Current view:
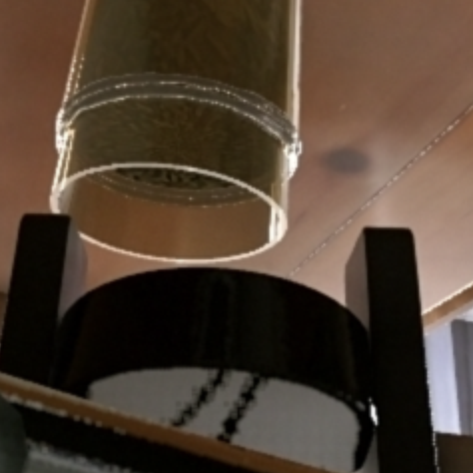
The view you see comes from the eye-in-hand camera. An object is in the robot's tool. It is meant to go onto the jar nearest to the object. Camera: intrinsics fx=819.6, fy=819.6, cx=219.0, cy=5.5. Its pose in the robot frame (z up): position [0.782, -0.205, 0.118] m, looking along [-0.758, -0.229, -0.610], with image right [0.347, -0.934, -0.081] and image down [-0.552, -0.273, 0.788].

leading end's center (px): (214, 349)
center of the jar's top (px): (168, 218)
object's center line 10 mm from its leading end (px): (210, 422)
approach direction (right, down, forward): [0.08, -0.79, 0.61]
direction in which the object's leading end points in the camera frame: [0.05, -0.66, 0.75]
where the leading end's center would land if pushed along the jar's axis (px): (226, 207)

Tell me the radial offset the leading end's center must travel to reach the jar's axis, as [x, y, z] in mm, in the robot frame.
[-9.0, 6.9, 0.0]

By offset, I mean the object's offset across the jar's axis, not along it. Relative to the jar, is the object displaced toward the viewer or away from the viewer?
Toward the viewer

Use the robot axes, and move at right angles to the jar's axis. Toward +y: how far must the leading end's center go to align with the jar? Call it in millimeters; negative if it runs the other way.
6.9

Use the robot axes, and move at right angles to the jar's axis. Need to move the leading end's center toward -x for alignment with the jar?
yes

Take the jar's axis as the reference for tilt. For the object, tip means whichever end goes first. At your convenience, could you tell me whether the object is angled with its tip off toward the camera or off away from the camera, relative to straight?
Away

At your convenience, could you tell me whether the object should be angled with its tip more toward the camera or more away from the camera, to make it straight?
Toward

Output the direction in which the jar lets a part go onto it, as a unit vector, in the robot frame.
[0.00, 0.00, -1.00]

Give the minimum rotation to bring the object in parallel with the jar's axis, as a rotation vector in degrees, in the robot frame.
[2, -11, 0]
